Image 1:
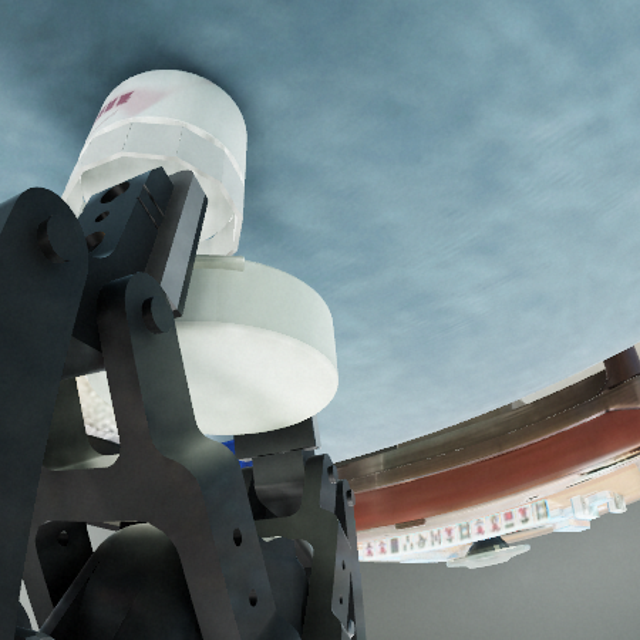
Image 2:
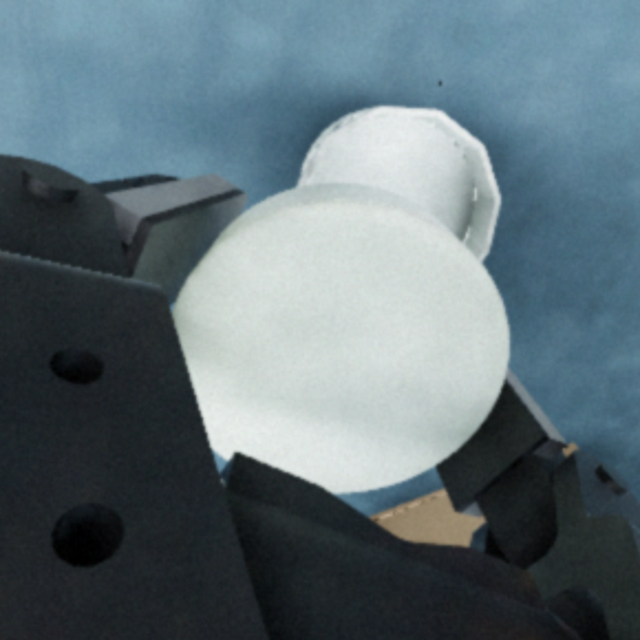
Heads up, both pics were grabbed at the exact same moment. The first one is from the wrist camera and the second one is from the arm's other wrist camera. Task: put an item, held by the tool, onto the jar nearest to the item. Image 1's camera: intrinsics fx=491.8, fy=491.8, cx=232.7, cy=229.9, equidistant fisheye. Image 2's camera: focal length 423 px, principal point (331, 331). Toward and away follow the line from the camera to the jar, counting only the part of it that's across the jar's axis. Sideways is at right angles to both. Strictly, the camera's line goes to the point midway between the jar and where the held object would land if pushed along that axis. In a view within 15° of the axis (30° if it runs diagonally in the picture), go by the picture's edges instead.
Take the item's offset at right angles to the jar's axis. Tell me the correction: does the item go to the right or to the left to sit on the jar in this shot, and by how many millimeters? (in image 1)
To the left, 20.2 millimeters
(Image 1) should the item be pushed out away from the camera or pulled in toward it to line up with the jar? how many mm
pushed out away from the camera, 5.1 mm
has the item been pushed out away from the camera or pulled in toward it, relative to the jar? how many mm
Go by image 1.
pulled in toward the camera, 5.1 mm
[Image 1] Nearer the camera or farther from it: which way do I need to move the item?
Farther from it.
